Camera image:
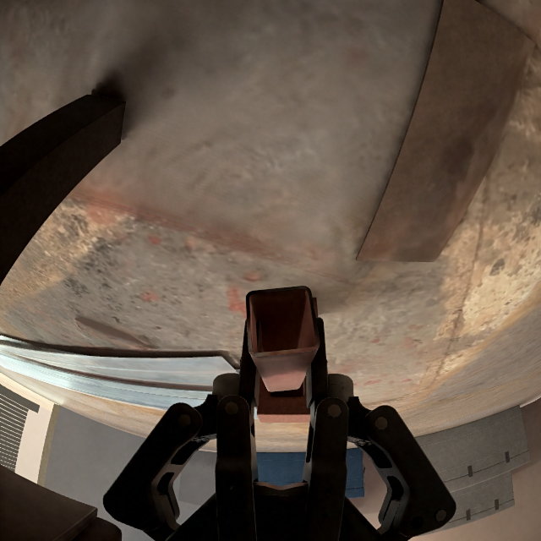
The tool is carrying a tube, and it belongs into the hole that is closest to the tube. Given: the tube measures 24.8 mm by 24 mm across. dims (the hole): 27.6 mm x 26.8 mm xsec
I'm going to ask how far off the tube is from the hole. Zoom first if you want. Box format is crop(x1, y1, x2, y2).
crop(200, 290, 350, 440)
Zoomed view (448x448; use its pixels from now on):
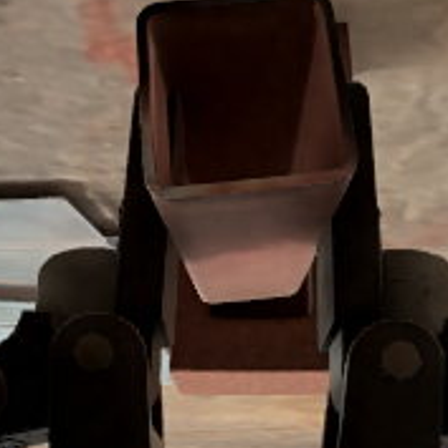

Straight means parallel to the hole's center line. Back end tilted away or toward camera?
toward

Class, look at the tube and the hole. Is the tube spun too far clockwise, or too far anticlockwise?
anticlockwise

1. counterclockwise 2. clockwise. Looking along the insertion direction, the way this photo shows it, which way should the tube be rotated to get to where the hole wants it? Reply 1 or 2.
2

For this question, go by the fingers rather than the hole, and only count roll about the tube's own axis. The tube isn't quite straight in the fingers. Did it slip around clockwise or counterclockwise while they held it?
It slipped around counterclockwise, 7 degrees.

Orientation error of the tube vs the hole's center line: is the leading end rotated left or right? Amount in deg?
0°

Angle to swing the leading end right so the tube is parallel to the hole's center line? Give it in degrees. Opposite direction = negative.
0

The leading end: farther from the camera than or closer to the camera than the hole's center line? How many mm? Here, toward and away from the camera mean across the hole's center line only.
0.1 mm closer
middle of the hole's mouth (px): (259, 267)
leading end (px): (245, 249)
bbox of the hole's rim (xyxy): [204, 218, 313, 318]
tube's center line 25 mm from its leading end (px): (245, 229)
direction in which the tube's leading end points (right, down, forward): [0.04, 0.53, 0.85]
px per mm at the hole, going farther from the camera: 3.6
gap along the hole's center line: 14.1 mm
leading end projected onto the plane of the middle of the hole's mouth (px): (246, 268)
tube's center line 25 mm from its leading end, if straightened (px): (244, 210)
